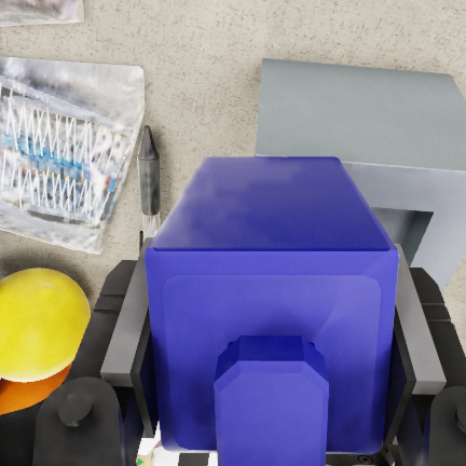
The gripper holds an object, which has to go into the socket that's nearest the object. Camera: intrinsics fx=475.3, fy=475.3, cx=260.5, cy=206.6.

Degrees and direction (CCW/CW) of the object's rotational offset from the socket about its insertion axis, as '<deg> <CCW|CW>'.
5 CCW
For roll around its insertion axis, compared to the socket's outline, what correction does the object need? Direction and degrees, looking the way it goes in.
Clockwise 5°
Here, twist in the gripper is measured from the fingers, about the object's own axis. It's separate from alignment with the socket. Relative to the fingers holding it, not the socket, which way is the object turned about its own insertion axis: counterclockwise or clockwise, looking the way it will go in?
Counterclockwise
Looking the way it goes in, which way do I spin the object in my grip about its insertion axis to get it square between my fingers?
Clockwise
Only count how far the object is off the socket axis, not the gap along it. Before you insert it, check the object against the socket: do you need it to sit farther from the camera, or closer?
Farther
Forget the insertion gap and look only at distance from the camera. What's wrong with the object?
Too close to the camera.
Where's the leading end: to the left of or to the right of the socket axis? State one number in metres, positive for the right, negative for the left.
-0.0302
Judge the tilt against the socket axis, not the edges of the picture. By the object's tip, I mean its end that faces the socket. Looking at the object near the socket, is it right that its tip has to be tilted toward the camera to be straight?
Yes
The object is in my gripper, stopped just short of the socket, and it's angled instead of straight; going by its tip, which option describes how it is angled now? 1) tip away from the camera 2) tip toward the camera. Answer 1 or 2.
1
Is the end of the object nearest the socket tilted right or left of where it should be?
left
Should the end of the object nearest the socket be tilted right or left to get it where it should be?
right
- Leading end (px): [270, 220]
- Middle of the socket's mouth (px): [355, 250]
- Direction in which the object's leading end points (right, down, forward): [0.02, -0.31, 0.95]
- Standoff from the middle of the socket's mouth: 0.0161 m
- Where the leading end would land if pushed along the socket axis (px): [271, 189]
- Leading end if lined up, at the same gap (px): [360, 281]
